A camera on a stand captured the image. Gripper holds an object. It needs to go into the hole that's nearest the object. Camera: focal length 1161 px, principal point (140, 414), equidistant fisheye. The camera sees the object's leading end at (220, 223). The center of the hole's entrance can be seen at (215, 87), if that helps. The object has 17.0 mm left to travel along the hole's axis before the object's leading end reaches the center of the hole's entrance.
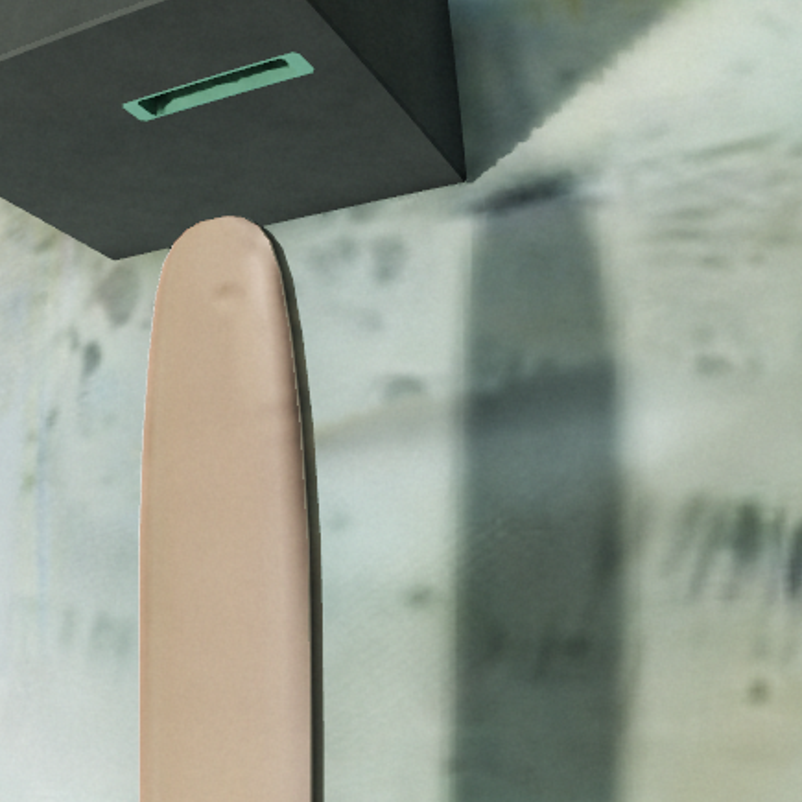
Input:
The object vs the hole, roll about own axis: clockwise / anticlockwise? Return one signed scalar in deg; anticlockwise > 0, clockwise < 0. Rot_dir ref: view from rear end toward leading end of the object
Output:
-2
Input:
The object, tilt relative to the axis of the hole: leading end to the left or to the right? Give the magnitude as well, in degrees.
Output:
left, 2°
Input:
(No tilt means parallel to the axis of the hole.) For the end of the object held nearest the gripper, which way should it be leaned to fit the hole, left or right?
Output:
left
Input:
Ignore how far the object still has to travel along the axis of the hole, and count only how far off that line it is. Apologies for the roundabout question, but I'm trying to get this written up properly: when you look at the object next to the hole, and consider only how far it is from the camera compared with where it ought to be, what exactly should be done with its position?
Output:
Move it closer to the camera
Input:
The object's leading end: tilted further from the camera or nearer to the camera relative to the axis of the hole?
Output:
nearer
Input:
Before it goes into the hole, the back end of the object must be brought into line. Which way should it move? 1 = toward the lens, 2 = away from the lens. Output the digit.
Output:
1
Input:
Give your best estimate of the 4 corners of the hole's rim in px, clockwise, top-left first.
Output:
(135, 102), (282, 57), (299, 74), (154, 116)
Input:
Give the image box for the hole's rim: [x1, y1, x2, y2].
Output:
[135, 57, 299, 116]
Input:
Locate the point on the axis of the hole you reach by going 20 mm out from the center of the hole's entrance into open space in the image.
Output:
(215, 238)
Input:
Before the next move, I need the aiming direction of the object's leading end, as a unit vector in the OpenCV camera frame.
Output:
[-0.01, -0.98, 0.21]
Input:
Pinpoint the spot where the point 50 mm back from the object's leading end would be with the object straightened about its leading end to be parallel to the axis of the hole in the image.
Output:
(216, 658)
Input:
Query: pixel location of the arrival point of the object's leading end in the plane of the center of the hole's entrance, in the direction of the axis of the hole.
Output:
(220, 97)
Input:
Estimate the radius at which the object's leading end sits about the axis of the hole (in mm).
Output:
2.4 mm
